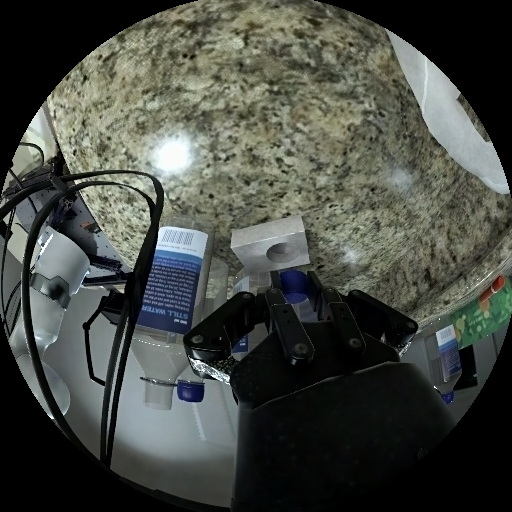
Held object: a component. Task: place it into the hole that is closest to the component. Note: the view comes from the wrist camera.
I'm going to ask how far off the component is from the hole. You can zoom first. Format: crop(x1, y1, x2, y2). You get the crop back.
crop(240, 200, 340, 300)
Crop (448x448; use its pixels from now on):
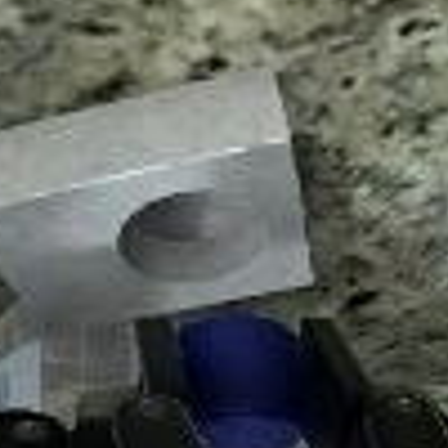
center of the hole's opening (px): (193, 240)
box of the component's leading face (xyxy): [158, 310, 299, 382]
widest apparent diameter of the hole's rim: 151 px
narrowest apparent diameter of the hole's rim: 92 px
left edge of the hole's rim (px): (118, 249)
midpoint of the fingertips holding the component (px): (229, 359)
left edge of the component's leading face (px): (158, 355)
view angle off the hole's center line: 53°
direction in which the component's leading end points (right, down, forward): [0.03, -0.80, 0.61]
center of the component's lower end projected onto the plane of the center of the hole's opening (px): (213, 227)
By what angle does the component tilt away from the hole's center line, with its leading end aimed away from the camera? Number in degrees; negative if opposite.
1
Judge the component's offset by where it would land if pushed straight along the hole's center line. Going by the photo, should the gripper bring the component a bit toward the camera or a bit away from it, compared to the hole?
A bit away from the camera, 3.8 mm.
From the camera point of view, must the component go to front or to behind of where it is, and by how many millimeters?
To behind, 3.8 mm
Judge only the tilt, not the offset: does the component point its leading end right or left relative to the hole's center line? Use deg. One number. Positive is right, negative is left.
1
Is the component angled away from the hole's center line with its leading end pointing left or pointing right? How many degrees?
right, 1°
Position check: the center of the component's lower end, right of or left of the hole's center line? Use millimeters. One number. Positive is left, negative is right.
-5.1
